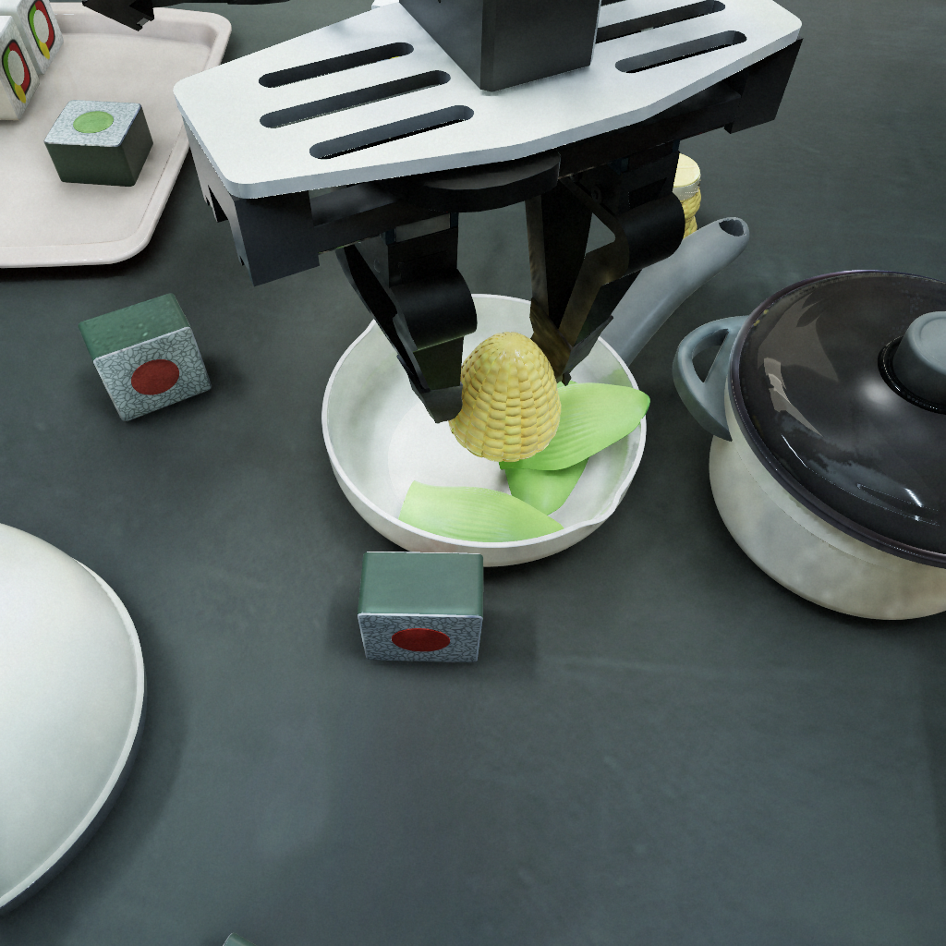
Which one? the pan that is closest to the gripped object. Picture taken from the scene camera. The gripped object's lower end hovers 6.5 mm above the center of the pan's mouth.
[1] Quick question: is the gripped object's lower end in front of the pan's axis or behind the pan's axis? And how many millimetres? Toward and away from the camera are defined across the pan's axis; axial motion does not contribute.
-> In front, 9 mm

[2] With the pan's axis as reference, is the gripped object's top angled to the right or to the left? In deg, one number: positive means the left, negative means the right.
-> 0

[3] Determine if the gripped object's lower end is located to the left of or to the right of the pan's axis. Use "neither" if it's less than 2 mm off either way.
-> Right

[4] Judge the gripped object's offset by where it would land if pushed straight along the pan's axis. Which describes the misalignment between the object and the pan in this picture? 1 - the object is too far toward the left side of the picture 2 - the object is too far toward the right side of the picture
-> 2
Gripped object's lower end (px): [503, 418]
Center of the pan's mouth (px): [483, 408]
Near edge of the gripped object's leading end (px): [499, 463]
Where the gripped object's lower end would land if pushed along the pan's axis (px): [502, 430]
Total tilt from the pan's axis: 0°
